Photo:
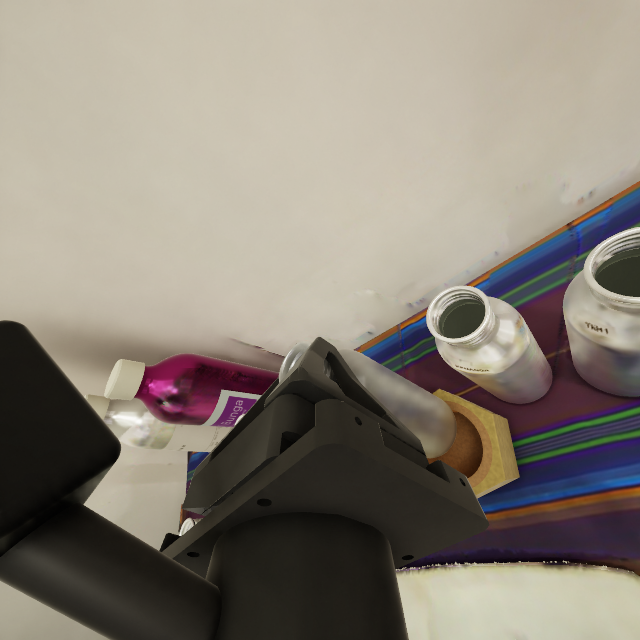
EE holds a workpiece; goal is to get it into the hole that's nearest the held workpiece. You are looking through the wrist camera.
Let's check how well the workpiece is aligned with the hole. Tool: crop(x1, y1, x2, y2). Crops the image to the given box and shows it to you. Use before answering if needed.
crop(360, 340, 520, 500)
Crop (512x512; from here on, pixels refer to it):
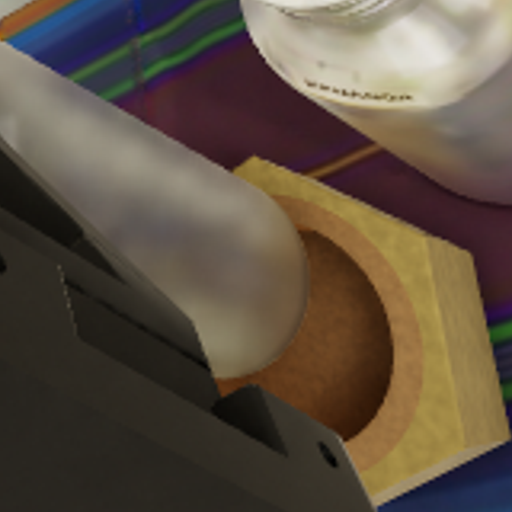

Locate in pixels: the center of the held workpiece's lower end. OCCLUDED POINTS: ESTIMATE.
[216, 274]

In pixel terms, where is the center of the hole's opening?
[273, 328]

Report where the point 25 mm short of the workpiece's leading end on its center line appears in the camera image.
[166, 252]

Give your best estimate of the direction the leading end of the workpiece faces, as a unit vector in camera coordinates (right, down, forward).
[0.74, 0.43, 0.52]

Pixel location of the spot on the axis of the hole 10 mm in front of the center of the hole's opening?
[258, 327]

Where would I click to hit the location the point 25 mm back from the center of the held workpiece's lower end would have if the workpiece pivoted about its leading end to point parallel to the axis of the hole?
[173, 267]

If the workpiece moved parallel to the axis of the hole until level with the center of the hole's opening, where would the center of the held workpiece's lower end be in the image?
[226, 276]

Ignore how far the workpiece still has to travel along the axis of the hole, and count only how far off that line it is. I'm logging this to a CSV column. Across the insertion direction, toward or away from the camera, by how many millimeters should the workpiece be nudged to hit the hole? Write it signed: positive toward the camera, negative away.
12.4

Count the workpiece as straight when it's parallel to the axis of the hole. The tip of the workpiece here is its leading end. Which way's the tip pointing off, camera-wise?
Toward the camera.

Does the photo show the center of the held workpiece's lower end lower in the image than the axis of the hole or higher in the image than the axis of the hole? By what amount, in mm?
11.9 mm higher

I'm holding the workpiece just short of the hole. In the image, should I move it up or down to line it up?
down
